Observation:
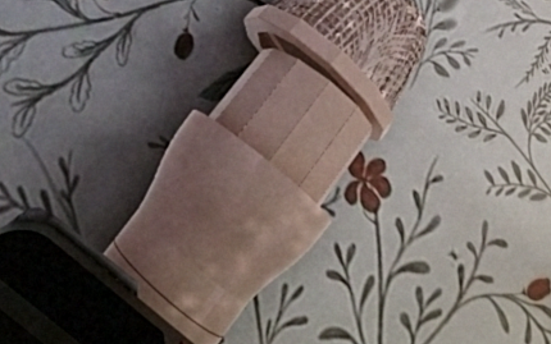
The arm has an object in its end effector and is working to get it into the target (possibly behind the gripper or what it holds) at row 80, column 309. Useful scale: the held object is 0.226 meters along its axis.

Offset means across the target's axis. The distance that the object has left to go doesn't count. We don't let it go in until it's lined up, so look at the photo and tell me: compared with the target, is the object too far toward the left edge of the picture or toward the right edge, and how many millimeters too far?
Toward the right edge, 3.4 mm

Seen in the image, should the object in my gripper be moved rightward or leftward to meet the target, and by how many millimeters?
Leftward, 3.4 mm

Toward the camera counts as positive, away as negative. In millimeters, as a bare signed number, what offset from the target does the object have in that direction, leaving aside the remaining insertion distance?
5.1

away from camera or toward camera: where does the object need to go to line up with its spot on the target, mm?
away from camera, 5.1 mm

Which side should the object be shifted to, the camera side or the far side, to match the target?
The far side, 5.1 mm.

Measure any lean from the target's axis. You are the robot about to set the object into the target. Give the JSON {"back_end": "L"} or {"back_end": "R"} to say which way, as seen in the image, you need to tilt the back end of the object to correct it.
{"back_end": "L"}
